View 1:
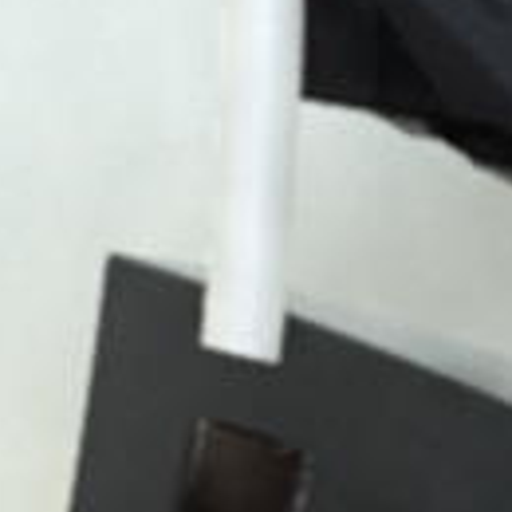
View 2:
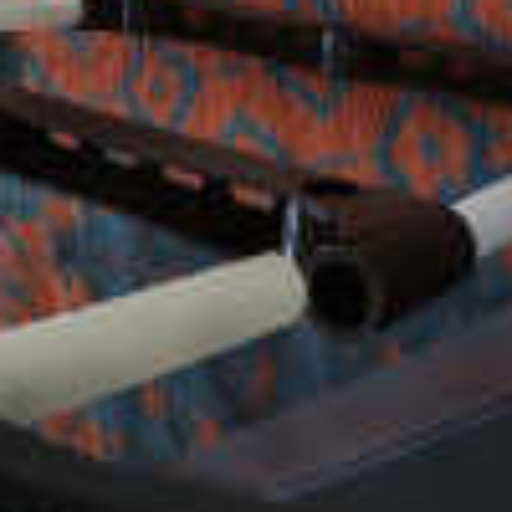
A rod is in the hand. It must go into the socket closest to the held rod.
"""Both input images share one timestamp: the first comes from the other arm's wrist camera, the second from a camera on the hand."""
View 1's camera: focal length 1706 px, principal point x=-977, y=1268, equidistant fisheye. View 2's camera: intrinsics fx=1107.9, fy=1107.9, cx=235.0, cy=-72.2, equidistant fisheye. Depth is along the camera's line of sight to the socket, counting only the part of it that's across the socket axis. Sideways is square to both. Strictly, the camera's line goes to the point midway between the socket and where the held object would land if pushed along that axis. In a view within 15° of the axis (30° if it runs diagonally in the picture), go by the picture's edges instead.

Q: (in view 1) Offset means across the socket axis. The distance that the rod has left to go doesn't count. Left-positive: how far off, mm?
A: 4.6 mm

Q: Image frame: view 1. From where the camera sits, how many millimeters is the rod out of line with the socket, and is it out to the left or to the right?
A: 4.6 mm, to the left

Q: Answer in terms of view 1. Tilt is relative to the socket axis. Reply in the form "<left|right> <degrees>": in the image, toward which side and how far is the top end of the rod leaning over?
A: left 3

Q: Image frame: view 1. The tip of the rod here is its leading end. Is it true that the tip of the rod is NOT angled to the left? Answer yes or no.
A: yes

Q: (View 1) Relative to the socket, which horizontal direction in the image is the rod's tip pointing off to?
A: Right

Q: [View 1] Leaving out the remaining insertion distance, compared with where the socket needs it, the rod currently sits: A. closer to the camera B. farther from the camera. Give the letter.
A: A

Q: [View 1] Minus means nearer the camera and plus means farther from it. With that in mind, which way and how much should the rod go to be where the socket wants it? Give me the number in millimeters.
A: +4.1 mm

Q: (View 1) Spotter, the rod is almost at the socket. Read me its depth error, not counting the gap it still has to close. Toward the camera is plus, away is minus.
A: +4.1 mm

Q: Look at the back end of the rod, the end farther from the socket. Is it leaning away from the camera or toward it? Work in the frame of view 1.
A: Away
